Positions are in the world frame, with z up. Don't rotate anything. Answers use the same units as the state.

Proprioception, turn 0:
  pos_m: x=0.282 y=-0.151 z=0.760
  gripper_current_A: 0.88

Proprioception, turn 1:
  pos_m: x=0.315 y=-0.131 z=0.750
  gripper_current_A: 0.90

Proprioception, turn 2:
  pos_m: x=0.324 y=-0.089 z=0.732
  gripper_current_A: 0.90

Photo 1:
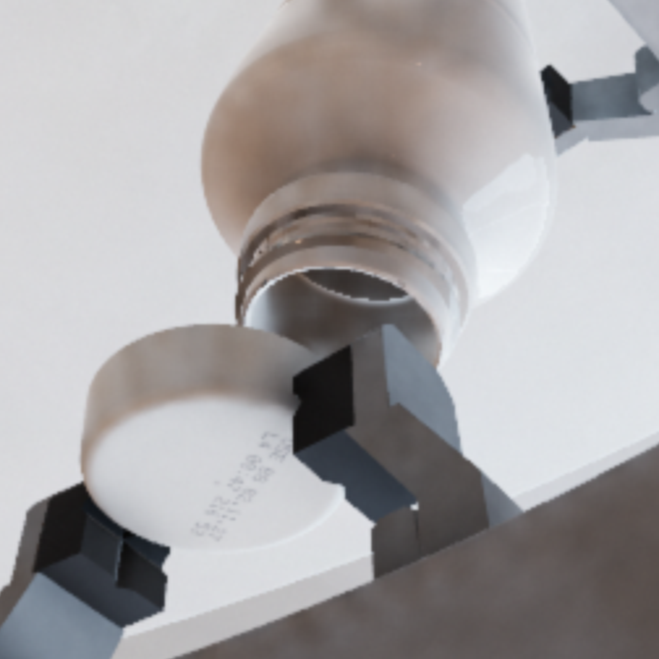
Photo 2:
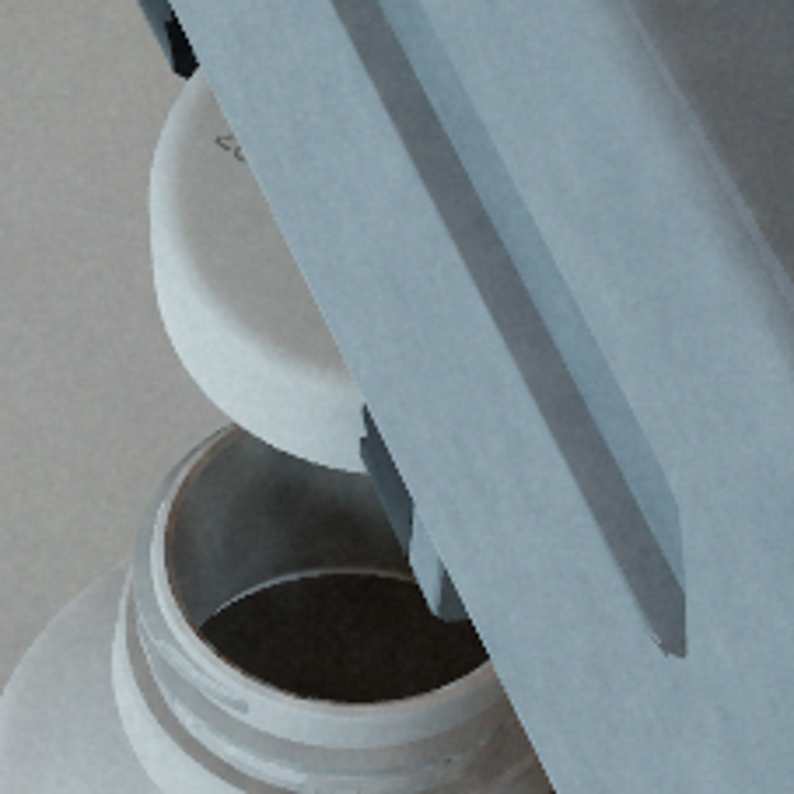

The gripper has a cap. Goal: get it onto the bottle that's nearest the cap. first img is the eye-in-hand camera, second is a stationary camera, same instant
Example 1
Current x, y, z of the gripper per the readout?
x=0.324 y=-0.089 z=0.732
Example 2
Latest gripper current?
0.90 A
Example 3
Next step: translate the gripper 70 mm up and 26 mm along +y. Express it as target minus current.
x=0.000 y=0.026 z=0.070
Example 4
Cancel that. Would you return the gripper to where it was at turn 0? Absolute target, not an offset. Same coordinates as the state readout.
x=0.282 y=-0.151 z=0.760
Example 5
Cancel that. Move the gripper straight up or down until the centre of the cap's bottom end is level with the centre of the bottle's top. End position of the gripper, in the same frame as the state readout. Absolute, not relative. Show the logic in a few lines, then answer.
Now at x=0.324 y=-0.089 z=0.732
Move by x=0.000 y=0.000 z=-0.018
x: 0.324 + 0.000 = 0.324
y: -0.089 + 0.000 = -0.089
z: 0.732 - 0.018 = 0.714
Final answer: x=0.324 y=-0.089 z=0.714
